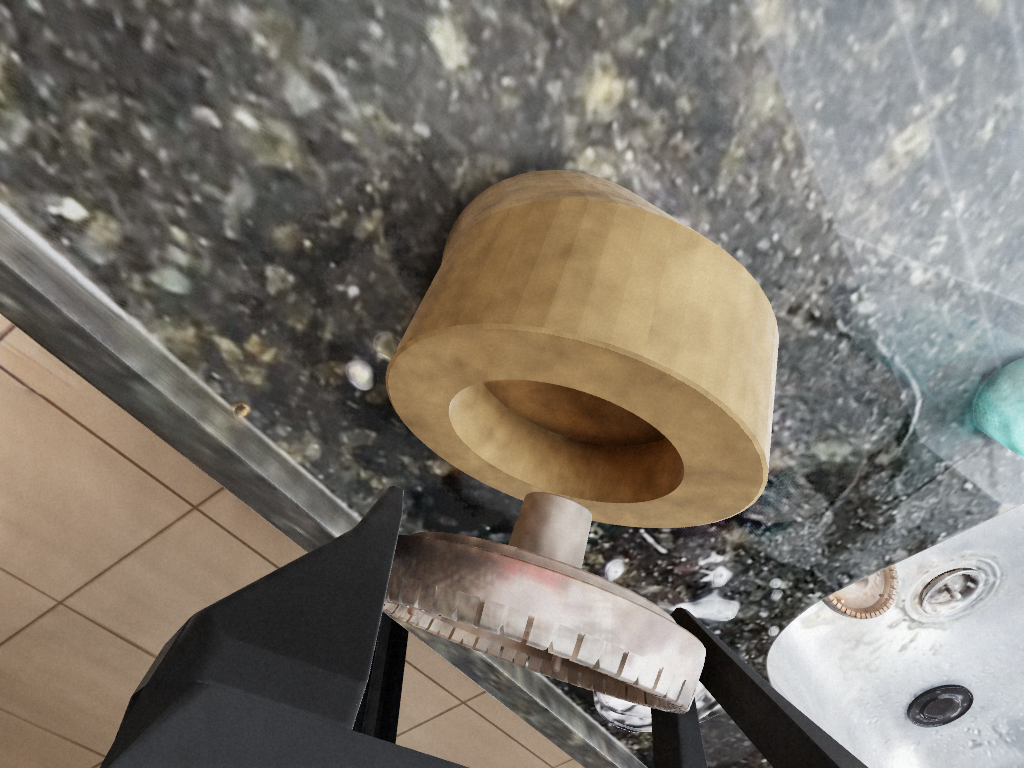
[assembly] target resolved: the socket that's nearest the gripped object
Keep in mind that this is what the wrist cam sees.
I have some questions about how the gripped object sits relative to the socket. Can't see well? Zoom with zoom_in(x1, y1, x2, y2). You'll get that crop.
zoom_in(360, 260, 830, 730)
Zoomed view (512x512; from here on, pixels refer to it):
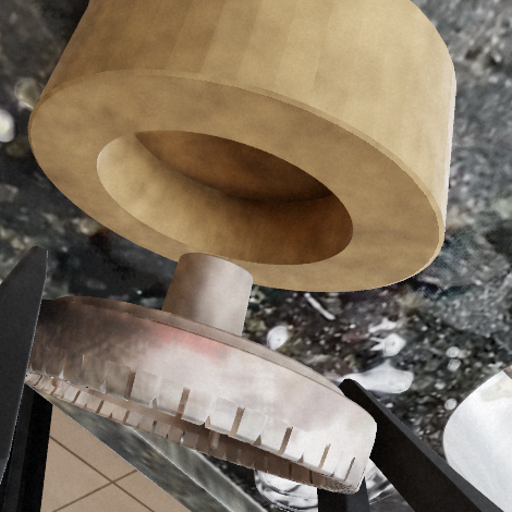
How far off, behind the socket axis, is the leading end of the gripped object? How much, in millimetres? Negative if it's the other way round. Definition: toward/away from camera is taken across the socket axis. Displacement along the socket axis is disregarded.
-9.0
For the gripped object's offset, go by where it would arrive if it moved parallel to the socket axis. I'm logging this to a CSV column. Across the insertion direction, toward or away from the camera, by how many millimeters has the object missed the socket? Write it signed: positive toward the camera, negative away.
9.0
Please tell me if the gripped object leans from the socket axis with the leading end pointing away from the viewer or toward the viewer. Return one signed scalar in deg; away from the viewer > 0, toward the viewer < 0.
-1
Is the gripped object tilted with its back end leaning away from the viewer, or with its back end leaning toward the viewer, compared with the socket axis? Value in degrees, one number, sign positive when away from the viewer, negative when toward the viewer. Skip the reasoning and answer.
1
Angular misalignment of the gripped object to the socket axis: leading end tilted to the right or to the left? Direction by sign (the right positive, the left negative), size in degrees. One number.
0
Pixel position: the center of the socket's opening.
[218, 206]
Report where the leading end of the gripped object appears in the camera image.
[216, 268]
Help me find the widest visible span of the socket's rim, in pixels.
266 px
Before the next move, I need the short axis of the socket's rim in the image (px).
114 px
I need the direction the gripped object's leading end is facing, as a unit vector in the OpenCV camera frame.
[0.30, -0.82, 0.48]
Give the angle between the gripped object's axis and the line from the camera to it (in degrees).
72°
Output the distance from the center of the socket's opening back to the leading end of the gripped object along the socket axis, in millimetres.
20.6 mm
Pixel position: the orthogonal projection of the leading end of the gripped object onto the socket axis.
[198, 274]
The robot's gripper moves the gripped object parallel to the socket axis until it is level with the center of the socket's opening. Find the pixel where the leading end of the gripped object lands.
[236, 197]
